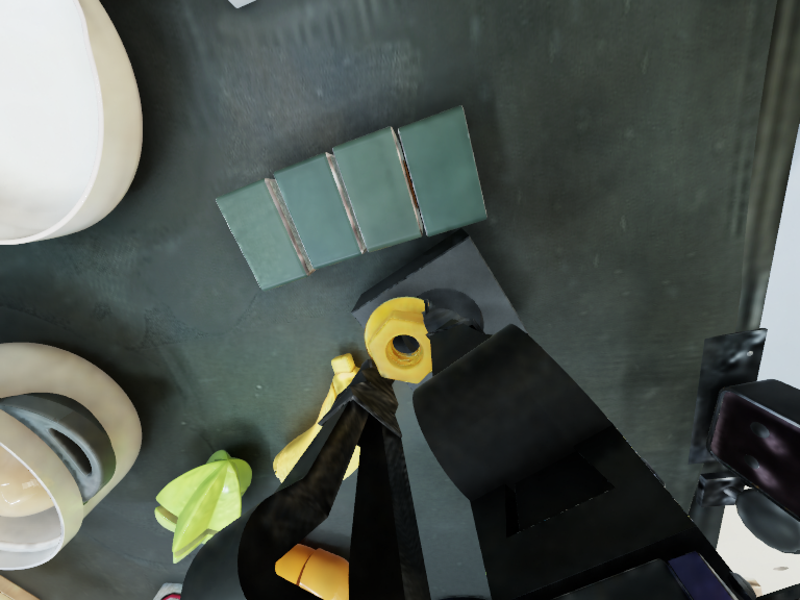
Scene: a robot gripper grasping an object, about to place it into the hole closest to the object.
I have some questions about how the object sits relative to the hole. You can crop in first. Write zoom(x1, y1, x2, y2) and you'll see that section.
zoom(230, 190, 520, 480)
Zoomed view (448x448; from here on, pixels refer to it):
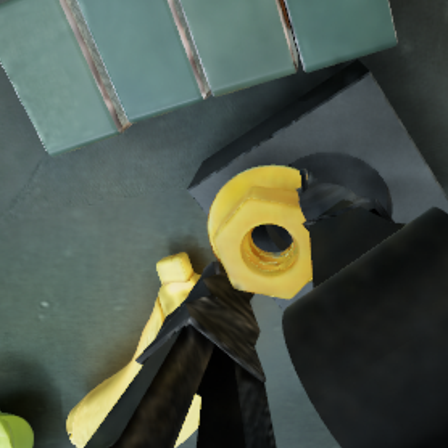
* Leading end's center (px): [273, 229]
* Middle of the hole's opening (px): [327, 212]
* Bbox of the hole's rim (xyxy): [263, 152, 392, 268]
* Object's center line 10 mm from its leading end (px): [270, 246]
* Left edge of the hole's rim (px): [263, 214]
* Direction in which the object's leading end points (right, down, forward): [0.10, -0.28, 0.95]
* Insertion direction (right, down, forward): [0.06, -0.35, 0.94]
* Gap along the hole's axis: 12.5 mm
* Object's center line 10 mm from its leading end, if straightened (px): [272, 248]
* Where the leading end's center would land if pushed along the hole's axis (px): [275, 208]

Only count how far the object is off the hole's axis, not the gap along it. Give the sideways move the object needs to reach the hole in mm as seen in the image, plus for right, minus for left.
+14.5 mm

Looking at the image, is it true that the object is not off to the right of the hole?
Yes

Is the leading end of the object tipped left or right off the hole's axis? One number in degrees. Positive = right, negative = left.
2

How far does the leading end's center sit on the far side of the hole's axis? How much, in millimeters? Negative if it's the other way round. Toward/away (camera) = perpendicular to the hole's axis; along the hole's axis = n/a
-1.7

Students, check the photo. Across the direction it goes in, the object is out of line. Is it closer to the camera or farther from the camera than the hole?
Closer

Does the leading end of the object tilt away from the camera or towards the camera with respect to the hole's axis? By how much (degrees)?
Away, 4°
